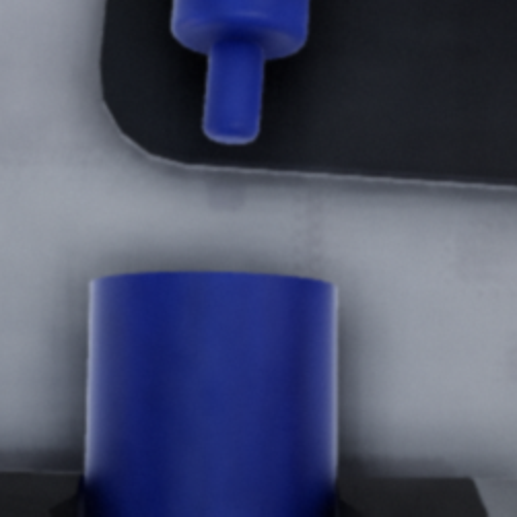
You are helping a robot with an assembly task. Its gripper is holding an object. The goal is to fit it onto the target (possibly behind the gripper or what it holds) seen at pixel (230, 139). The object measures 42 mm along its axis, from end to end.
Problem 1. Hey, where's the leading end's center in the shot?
[213, 286]

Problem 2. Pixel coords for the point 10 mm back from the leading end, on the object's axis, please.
[211, 424]

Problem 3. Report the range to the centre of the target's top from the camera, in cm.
9.1 cm

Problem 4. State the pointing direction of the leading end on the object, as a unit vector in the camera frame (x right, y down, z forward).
[0.02, -0.94, 0.35]

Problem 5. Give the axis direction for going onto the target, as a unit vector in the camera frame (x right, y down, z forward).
[0.07, -0.94, 0.34]

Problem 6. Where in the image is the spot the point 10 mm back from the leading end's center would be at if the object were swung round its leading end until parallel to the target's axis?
[204, 424]

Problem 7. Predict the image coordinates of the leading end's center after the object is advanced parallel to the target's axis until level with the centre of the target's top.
[222, 147]

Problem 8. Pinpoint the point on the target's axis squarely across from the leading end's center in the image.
[220, 282]

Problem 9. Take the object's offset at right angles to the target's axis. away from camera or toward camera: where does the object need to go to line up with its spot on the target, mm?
toward camera, 3.0 mm

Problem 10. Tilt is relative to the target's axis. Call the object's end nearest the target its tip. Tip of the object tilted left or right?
Left

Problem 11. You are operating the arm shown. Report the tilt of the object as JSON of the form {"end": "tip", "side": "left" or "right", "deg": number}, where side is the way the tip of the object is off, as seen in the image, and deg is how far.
{"end": "tip", "side": "left", "deg": 3}
